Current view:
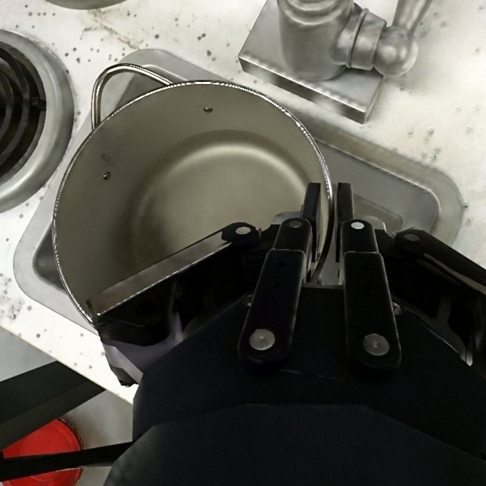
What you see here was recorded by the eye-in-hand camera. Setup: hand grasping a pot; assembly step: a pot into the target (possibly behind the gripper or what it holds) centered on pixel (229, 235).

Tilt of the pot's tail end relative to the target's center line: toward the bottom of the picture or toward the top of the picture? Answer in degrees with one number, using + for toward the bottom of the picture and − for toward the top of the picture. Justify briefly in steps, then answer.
Leading end at (227, 230)
50 mm back along its center line: (199, 214)
If it were straight, that would be at (197, 222)
The difference has a component of 8.1 px toward the top of the picture
At about 2.08 px/mm, that's 8.1 / 2.08 = 3.9 mm
Its tail end leans asin(3.9 / 50) = 4° that way, so its leading end points toward the bottom of the picture
So: -4
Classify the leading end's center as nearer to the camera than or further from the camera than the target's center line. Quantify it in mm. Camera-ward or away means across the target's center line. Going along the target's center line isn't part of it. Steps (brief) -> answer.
Leading end at (227, 230), target at (229, 235)
Gap along the axis ≈ 8.2 mm
Pushed straight in, it lands at (231, 230)
Its miss has a component of 1.4 px nearer to the camera
Scale that way ≈ 1.53 px/mm
Offset = 1.4 / 1.53 = 0.9 mm
So: Nearer, 0.9 mm
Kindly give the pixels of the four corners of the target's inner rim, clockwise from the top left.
(139, 59), (447, 198), (335, 441), (25, 269)
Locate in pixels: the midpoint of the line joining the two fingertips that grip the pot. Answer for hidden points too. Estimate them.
(328, 202)
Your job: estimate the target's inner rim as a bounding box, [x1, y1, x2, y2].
[25, 59, 447, 441]
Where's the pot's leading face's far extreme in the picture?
(148, 212)
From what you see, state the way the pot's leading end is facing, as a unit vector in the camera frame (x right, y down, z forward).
[0.07, 0.19, 0.98]
